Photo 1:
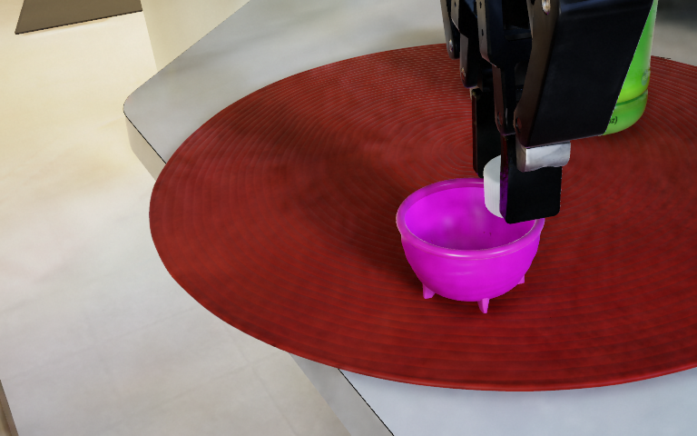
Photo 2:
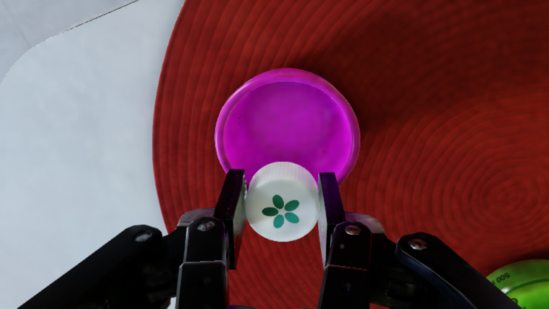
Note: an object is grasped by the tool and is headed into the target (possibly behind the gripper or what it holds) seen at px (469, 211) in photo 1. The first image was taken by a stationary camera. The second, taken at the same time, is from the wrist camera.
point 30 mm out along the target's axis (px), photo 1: (468, 145)
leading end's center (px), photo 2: (283, 192)
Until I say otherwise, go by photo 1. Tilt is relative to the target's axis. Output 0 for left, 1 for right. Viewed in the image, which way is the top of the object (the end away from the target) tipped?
0
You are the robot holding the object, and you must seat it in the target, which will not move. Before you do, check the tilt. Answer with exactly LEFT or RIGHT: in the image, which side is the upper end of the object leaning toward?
LEFT
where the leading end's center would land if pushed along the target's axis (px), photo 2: (283, 190)
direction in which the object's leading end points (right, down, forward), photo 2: [0.04, -0.40, 0.92]
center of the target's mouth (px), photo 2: (286, 145)
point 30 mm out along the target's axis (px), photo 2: (284, 182)
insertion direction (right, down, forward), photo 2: [0.05, -0.45, 0.89]
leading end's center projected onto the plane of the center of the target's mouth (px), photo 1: (521, 205)
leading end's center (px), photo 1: (522, 201)
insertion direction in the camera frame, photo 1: [0.09, 0.85, 0.52]
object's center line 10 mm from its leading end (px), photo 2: (282, 204)
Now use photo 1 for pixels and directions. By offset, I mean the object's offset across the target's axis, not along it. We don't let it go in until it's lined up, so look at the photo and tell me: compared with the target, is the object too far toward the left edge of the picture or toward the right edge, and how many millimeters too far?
Toward the right edge, 20.9 mm
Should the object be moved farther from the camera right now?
No
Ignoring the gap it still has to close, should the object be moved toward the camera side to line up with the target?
Yes
